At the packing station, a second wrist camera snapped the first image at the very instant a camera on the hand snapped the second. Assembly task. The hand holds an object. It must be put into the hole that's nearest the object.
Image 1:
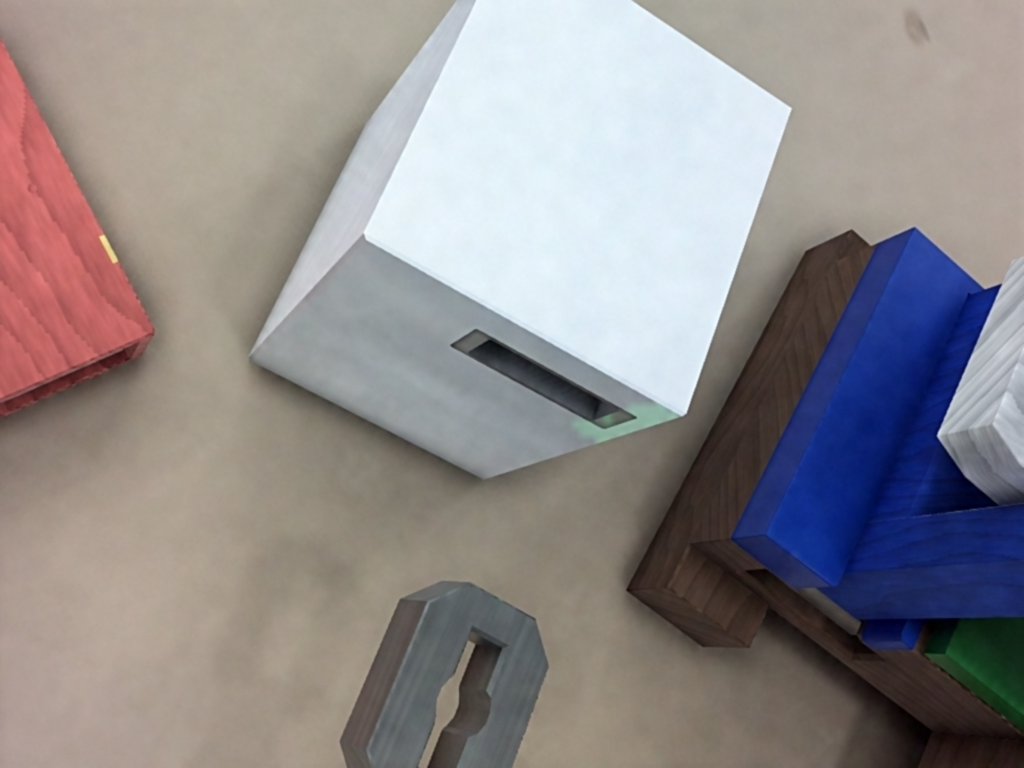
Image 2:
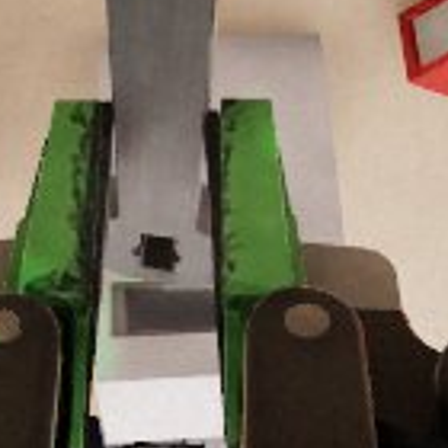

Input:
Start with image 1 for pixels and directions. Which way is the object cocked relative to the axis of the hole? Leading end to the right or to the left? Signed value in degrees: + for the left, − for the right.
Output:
0

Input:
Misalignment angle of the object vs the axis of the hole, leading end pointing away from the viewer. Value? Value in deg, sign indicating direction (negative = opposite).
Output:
+1

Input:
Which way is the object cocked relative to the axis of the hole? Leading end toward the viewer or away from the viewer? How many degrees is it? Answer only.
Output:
1 degree away

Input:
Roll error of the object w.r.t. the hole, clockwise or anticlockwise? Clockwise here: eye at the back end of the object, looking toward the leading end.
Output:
Clockwise

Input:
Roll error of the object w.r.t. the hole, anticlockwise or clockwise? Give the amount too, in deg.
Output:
12 degrees clockwise
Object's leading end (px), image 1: (488, 599)
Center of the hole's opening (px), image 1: (543, 381)
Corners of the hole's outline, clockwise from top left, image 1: (467, 352), (489, 339), (620, 410), (592, 420)
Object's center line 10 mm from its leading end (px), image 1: (461, 667)
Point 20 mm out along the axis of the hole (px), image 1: (495, 502)
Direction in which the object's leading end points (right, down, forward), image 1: [0.36, -0.86, 0.37]
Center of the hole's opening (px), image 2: (180, 306)
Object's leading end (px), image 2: (160, 260)
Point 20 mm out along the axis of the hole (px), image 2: (181, 274)
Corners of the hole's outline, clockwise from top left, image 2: (123, 287), (235, 281), (237, 325), (124, 331)
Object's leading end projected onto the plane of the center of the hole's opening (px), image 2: (161, 314)
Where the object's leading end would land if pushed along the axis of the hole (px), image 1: (569, 391)

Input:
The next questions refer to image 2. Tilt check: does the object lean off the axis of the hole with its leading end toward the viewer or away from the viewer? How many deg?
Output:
1 degree away

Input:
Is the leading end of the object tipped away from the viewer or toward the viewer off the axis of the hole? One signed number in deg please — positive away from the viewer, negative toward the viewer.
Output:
+1

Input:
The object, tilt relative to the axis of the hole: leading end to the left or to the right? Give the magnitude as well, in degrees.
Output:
1 degree left

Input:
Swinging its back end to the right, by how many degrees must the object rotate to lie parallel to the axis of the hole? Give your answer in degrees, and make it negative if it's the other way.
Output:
-1
